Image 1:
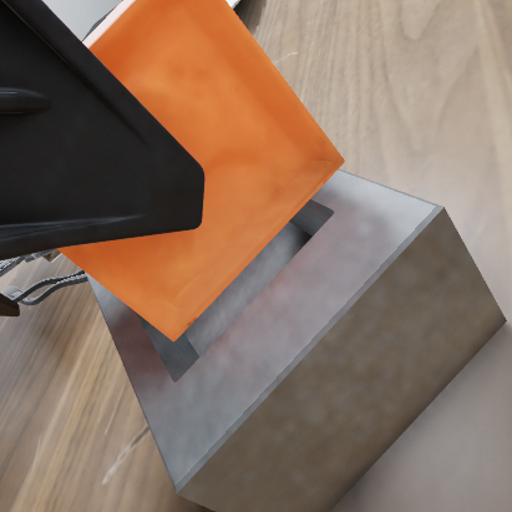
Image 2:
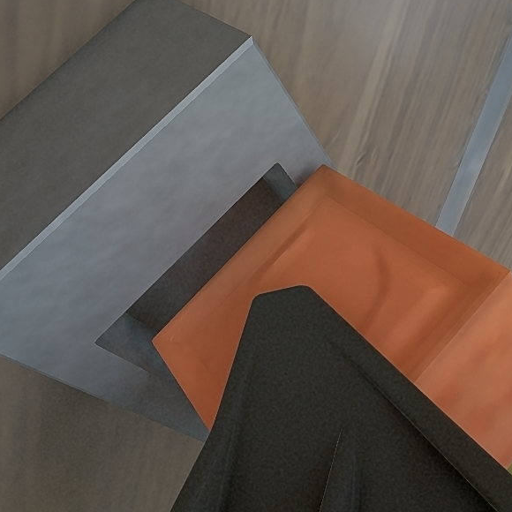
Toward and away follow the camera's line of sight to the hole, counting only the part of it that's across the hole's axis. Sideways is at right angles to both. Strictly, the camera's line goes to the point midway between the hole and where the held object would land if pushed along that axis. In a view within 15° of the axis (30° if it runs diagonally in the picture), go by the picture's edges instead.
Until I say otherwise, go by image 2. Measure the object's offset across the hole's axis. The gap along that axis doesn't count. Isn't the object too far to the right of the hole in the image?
Yes

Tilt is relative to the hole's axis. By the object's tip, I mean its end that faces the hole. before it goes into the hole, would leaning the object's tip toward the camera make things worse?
no
